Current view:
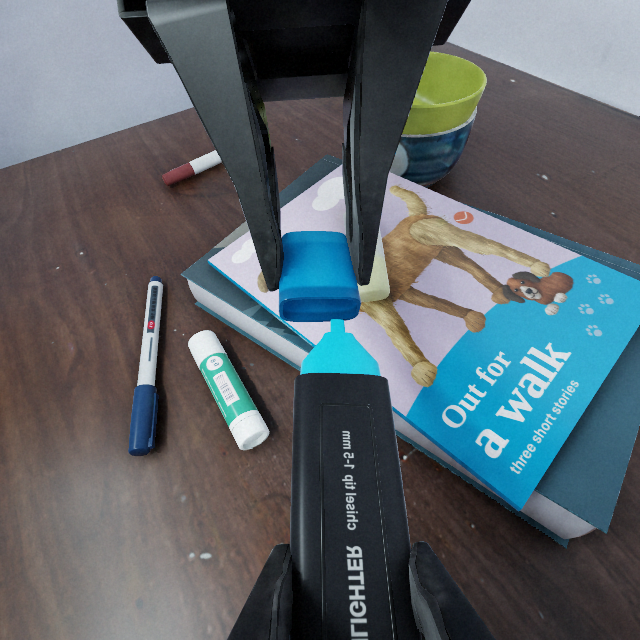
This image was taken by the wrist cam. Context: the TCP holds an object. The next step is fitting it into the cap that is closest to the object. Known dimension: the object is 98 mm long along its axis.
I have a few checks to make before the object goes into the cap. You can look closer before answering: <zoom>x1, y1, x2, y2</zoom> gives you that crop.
<zoom>230, 240, 440, 450</zoom>
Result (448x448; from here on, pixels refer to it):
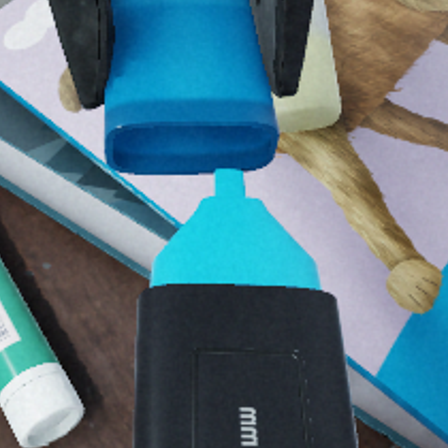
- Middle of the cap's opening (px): (191,149)
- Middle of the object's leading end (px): (228,170)
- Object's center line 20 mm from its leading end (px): (234,278)
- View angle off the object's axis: 49 deg
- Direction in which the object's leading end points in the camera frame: [-0.01, -0.76, 0.65]
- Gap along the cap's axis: 1.9 mm

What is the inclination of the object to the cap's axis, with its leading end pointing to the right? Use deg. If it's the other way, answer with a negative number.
+3

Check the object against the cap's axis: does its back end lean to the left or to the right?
Left

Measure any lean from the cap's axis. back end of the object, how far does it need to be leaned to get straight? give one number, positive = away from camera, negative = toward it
+5°

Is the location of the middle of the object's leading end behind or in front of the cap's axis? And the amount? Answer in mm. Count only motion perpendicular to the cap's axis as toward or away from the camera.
4.0 mm behind

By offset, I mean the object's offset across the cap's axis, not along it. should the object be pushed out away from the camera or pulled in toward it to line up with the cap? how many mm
pulled in toward the camera, 4.0 mm

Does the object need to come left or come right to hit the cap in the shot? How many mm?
Left, 5.3 mm

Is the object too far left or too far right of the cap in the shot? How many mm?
Right, 5.3 mm
